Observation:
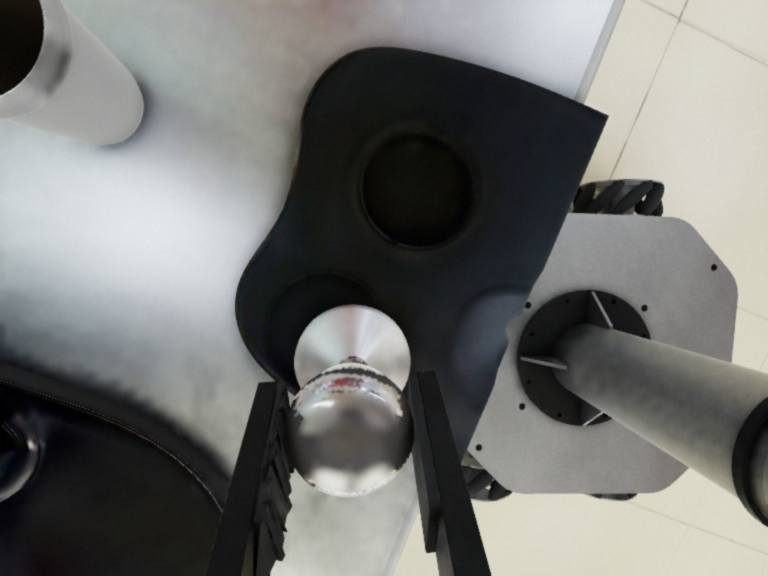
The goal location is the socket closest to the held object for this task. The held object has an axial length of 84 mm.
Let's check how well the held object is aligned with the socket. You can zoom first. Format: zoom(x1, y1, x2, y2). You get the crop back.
zoom(210, 190, 530, 510)
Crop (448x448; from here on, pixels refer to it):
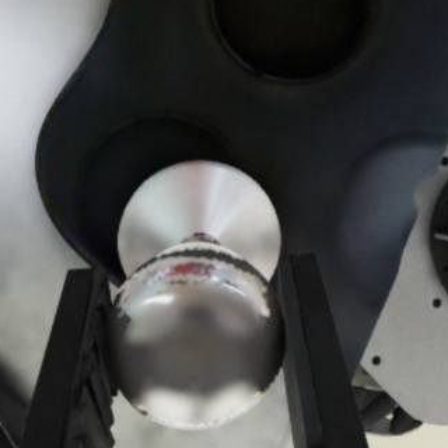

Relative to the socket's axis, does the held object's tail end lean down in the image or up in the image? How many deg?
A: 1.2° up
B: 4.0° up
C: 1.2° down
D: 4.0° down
D

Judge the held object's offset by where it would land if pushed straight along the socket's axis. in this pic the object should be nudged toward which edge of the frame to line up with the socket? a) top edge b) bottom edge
a

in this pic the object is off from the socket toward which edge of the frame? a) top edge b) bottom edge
b

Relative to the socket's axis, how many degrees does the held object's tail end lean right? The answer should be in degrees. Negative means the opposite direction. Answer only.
0.1

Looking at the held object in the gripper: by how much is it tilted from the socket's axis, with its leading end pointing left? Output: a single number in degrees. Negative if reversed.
0.1
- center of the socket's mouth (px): (163, 200)
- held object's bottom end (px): (200, 238)
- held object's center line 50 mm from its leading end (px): (197, 295)
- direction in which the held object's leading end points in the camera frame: [-0.06, -0.15, 0.99]

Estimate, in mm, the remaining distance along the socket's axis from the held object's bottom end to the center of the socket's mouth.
Hard to tell when looking along the axis: about 7 to 30 mm. A look from the side would settle it.
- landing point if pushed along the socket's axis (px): (200, 230)
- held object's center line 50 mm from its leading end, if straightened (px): (197, 283)
